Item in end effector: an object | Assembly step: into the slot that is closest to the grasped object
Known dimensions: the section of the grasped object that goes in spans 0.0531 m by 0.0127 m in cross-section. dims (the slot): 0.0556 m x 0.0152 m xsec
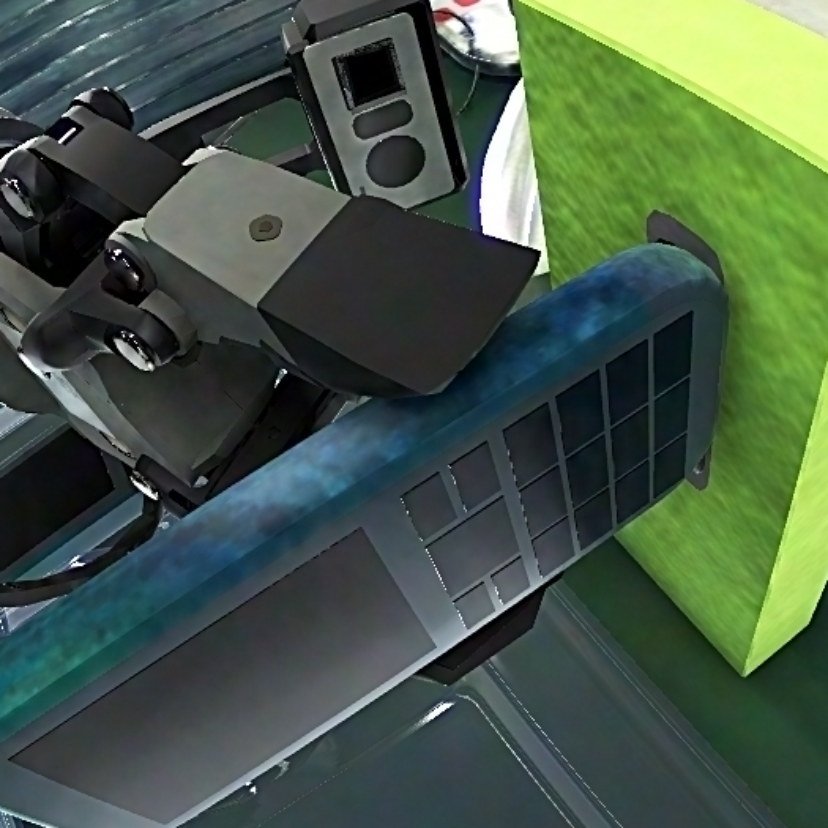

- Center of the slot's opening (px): (681, 369)
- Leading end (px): (706, 350)
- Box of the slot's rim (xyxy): [652, 228, 718, 481]
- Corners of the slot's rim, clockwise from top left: (652, 228), (718, 278), (703, 481), (655, 434)
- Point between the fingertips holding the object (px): (552, 480)
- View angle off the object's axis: 62°
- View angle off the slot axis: 64°
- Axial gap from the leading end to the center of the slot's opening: 1 mm
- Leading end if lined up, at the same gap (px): (678, 371)
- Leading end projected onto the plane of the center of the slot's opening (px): (709, 348)
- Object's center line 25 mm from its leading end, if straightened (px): (583, 430)
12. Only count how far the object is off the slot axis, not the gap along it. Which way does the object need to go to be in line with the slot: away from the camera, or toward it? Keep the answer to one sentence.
It needs to go away from the camera.
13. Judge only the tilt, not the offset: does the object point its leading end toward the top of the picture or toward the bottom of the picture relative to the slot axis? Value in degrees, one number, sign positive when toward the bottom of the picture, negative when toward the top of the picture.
0
